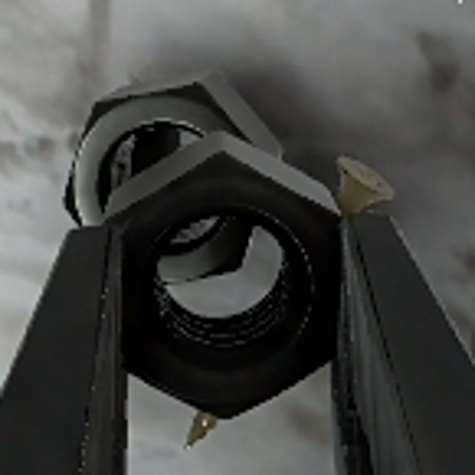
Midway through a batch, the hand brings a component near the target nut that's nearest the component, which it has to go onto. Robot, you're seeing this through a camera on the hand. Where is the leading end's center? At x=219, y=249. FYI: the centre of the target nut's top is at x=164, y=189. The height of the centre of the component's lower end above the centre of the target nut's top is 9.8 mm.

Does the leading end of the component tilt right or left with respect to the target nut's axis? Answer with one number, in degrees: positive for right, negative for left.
-10.2
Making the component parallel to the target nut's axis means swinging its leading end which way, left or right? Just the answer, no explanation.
Right
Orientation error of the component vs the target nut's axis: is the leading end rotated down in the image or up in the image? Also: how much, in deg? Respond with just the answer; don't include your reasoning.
Up, 0.4°
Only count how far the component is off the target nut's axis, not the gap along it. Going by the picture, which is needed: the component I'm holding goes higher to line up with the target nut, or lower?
higher
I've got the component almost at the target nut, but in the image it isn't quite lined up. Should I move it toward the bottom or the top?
top
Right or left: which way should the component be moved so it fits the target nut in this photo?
left
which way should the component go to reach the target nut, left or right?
left
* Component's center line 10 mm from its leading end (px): x=223, y=284
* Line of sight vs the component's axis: 17.5°
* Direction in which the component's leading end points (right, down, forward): [-0.02, -0.08, 1.00]
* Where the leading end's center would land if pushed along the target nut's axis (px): x=233, y=221
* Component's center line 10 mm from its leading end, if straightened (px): x=202, y=283
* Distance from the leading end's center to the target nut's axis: 8 mm
